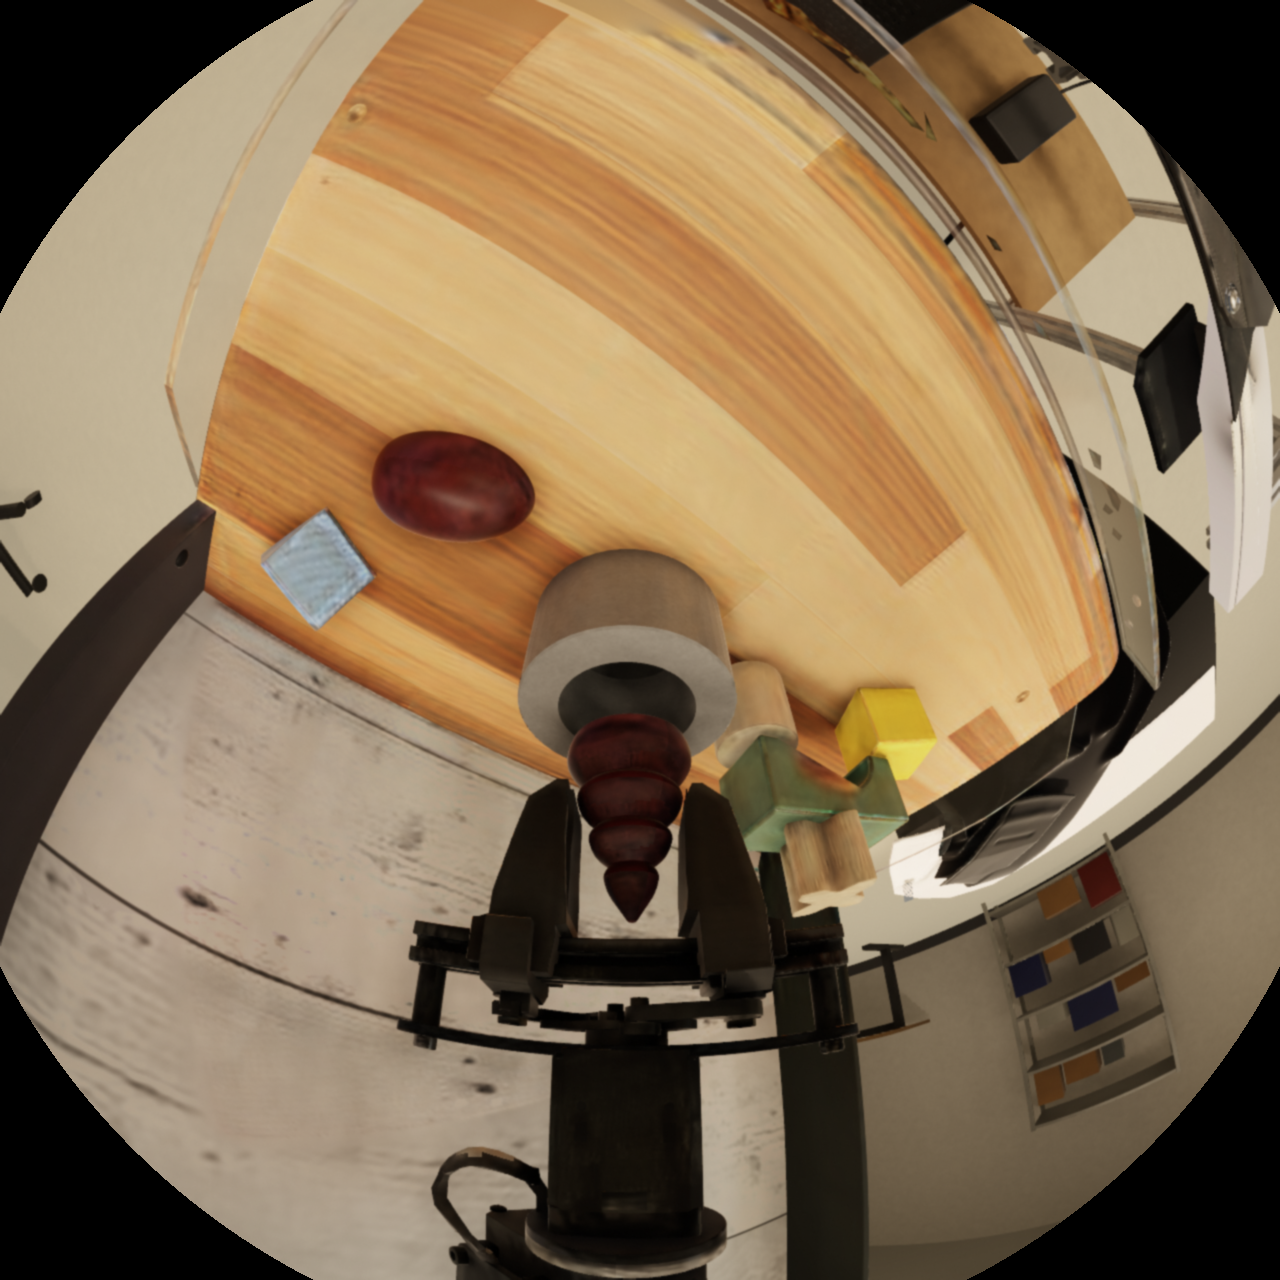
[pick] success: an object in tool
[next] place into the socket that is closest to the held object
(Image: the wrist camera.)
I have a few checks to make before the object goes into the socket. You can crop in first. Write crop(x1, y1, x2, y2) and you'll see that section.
crop(430, 560, 890, 1020)
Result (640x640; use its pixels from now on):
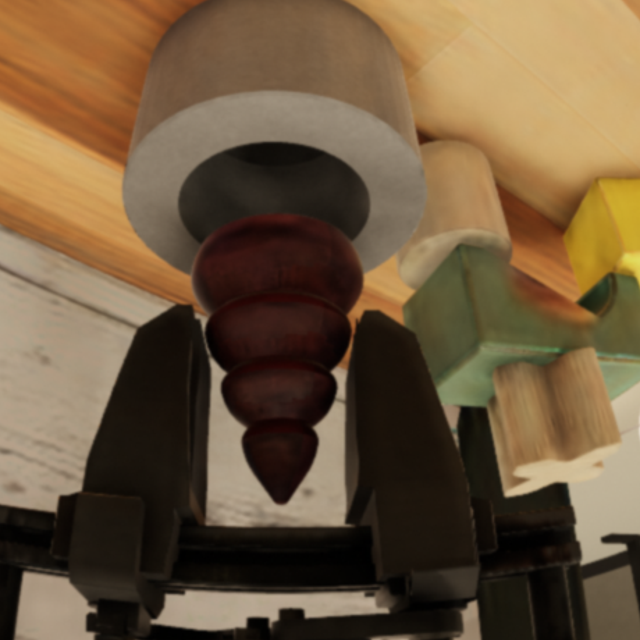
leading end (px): [277, 250]
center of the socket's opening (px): [274, 211]
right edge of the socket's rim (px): [369, 211]
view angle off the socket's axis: 50°
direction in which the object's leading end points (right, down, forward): [-0.02, -0.71, 0.70]
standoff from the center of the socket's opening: 4.6 mm
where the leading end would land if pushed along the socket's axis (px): [277, 233]
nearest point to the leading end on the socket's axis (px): [274, 228]
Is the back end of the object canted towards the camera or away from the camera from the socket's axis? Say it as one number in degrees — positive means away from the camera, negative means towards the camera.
+4
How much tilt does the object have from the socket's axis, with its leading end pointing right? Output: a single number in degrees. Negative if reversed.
-1
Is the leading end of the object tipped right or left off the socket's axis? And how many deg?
1° left
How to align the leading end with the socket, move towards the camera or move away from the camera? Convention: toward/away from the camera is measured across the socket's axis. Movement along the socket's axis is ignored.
towards
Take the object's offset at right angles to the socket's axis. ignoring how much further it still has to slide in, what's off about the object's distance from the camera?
it's too far
